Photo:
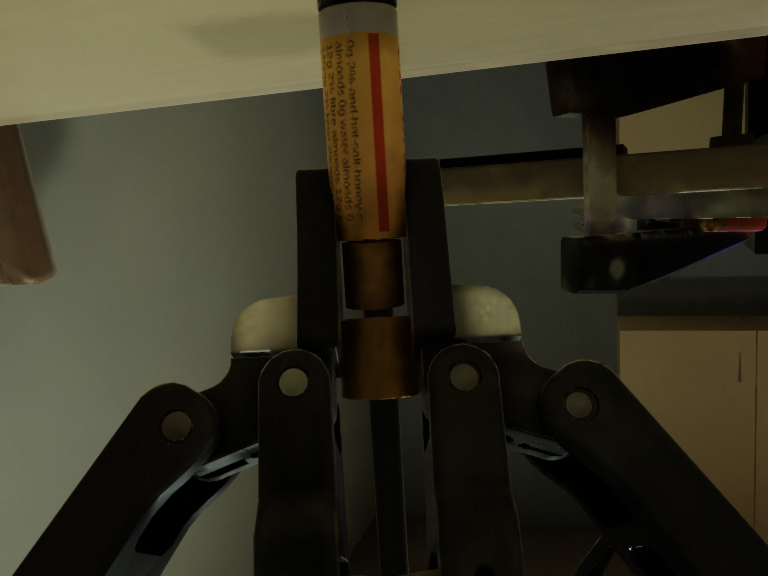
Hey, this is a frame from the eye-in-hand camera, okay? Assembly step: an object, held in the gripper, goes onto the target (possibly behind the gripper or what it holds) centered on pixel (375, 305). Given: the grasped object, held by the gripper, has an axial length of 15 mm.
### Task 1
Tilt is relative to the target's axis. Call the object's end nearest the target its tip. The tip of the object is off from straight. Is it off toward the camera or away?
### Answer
away
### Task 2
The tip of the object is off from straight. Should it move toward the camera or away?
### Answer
toward
